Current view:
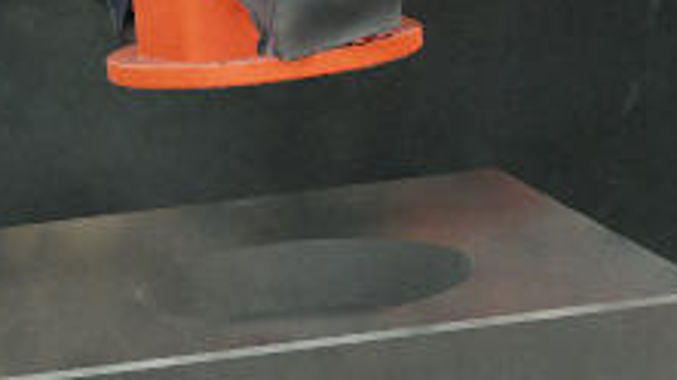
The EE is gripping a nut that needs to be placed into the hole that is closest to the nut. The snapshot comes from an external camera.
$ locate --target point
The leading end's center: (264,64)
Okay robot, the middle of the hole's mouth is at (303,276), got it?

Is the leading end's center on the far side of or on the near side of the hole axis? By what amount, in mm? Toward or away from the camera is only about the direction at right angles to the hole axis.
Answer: Near side, 1 mm
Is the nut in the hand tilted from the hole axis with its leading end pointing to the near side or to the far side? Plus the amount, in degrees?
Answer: Far side, 1 deg
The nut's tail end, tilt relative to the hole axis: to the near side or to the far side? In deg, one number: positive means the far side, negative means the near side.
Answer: -1
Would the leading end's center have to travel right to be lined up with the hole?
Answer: Yes
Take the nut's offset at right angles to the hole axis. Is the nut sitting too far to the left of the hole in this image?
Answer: Yes
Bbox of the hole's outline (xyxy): [138, 238, 474, 322]
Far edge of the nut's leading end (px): (263,45)
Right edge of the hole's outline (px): (473,262)
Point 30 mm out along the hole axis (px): (277,11)
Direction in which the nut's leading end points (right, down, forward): [0.13, 0.98, 0.14]
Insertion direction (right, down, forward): [0.11, 0.98, 0.13]
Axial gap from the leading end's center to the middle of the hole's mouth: 24 mm
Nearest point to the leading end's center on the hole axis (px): (282,60)
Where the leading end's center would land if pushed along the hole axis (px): (285,281)
